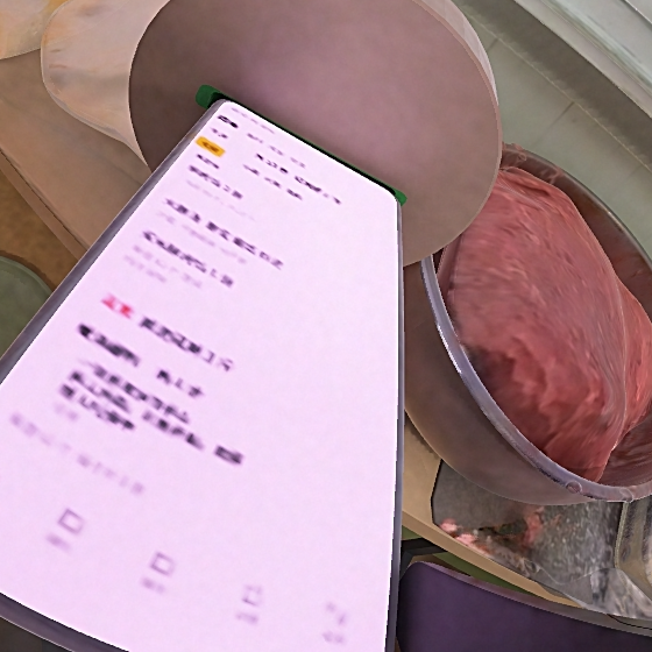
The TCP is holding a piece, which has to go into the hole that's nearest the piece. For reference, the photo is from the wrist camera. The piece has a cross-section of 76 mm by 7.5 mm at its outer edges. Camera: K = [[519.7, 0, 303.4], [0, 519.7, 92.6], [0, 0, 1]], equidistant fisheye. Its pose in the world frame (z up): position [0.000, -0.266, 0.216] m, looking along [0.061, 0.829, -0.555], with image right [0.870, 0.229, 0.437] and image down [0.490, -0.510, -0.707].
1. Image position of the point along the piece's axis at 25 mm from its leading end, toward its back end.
(298, 186)

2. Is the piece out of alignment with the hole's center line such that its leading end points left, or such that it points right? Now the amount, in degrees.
1° left

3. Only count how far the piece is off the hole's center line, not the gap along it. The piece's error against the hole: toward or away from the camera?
Toward

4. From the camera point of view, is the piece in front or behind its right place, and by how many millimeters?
In front, 2 mm

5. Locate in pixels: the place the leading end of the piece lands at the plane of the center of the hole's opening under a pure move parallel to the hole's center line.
(310, 149)

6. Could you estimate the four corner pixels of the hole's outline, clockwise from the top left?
(213, 89), (398, 192), (385, 206), (205, 107)

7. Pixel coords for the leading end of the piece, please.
(309, 152)

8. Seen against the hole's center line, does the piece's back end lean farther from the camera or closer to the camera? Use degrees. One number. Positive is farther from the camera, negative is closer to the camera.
-13

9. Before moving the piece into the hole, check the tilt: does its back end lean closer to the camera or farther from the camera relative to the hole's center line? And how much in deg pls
13° closer

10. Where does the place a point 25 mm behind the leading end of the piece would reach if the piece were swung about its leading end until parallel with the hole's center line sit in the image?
(292, 198)

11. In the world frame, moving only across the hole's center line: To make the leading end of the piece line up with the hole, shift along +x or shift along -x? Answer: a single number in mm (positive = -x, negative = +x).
2

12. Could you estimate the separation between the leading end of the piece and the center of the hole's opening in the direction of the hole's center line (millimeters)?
2

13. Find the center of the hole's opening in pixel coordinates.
(302, 150)

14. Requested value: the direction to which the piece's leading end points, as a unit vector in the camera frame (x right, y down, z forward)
[0.14, -0.32, 0.94]

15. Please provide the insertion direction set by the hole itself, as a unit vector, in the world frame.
[0.00, 1.00, 0.00]

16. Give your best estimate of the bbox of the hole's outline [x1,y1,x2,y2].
[205, 89, 398, 206]

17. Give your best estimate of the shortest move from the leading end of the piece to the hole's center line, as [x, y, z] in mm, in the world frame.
[-2.3, 0.0, -2.2]

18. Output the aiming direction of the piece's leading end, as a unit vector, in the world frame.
[0.02, 0.97, -0.23]
